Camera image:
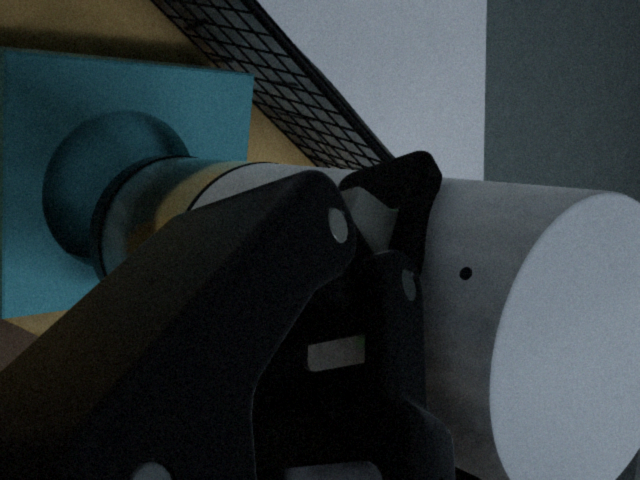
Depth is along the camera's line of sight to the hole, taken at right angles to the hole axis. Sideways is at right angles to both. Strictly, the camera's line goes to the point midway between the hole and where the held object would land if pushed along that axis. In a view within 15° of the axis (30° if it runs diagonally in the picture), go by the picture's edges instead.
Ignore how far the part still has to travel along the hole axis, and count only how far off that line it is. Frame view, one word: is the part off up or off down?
down
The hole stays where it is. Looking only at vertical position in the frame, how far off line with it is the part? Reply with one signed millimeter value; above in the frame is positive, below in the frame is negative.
-7.6 mm
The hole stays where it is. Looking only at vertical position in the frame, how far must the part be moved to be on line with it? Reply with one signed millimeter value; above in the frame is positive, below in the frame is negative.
+7.6 mm
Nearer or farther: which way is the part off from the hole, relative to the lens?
Farther
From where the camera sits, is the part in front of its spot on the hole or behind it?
behind
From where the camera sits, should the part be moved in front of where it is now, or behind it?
in front
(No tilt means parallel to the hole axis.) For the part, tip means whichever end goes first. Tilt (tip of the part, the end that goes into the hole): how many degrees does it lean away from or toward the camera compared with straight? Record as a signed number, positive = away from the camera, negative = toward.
8.2°
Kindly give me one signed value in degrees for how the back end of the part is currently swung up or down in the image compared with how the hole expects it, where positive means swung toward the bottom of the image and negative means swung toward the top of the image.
-5.7°
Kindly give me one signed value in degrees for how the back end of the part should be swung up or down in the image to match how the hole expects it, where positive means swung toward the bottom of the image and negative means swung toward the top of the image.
+5.7°
